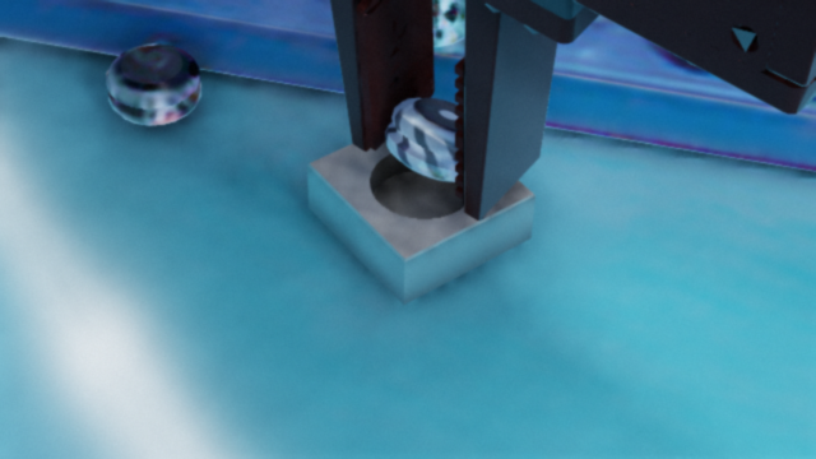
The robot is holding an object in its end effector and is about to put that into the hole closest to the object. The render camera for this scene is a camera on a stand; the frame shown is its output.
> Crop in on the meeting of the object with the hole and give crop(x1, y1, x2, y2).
crop(330, 70, 530, 270)
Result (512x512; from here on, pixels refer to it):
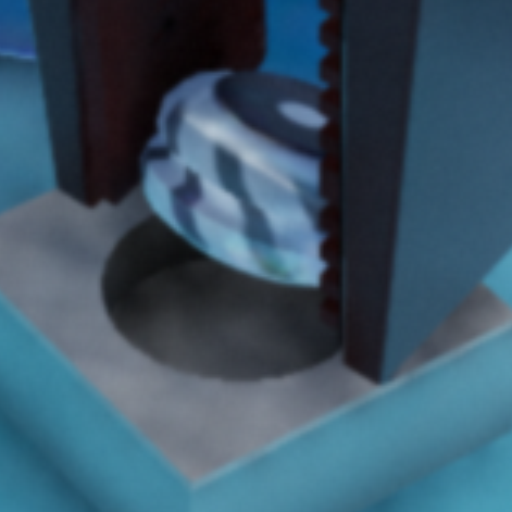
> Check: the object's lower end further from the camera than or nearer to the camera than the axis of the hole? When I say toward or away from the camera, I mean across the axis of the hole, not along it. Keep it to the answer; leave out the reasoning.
Nearer
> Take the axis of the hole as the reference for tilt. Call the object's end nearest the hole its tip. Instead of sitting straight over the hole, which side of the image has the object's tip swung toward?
Left
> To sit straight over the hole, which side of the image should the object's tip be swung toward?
Right
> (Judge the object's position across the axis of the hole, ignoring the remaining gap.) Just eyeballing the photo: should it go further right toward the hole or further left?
It should go further left.
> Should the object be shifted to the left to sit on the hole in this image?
Yes
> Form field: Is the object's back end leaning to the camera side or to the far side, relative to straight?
The back end leans 17.9° to the far side.
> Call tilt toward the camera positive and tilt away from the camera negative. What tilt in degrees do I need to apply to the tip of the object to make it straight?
-17.9°
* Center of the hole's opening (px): (236,286)
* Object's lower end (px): (254,239)
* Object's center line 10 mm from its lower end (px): (295,135)
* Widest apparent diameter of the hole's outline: 272 px
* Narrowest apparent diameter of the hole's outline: 184 px
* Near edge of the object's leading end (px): (264,292)
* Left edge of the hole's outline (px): (100,281)
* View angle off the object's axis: 67.2 degrees
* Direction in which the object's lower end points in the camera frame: [-0.33, 0.84, 0.43]
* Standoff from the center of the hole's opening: 8.4 mm
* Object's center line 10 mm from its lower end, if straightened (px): (258,148)
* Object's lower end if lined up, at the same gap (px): (239,213)
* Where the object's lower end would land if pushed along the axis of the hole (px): (252,312)
